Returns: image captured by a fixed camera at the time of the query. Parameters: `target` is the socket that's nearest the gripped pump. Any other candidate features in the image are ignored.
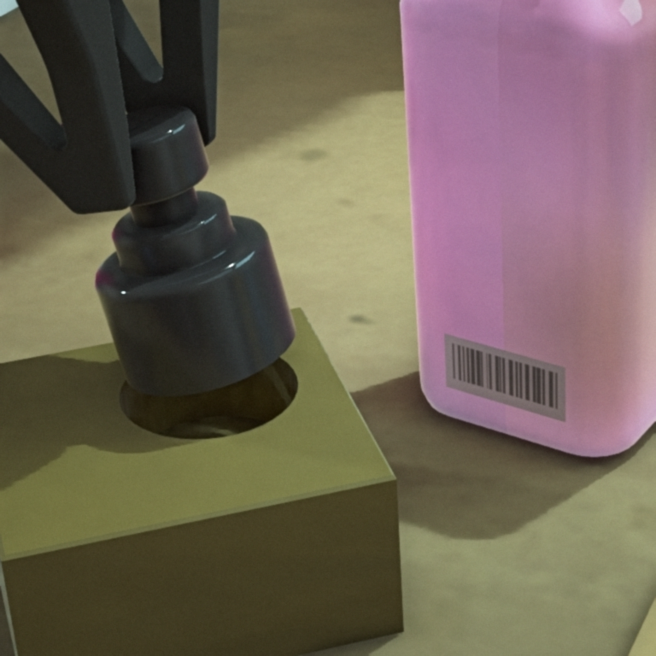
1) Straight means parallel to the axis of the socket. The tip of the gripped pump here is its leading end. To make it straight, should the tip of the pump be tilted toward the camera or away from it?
The tip should be tilted 6.2° away from the camera.

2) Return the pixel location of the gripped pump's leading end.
(210, 351)

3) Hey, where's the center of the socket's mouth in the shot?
(208, 389)

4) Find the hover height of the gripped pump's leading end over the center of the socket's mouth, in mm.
7.8 mm

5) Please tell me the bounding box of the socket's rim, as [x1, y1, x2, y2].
[119, 343, 297, 439]

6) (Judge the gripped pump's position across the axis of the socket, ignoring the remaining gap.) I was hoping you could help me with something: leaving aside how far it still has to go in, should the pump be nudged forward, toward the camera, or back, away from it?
forward

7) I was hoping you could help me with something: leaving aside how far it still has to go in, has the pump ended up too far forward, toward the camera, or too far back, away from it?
back

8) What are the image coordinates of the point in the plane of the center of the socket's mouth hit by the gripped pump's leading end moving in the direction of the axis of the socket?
(213, 384)

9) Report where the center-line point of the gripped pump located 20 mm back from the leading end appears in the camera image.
(182, 262)

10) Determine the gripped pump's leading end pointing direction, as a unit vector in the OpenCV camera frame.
[0.25, 0.88, 0.41]

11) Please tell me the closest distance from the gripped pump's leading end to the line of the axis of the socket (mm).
2.0 mm
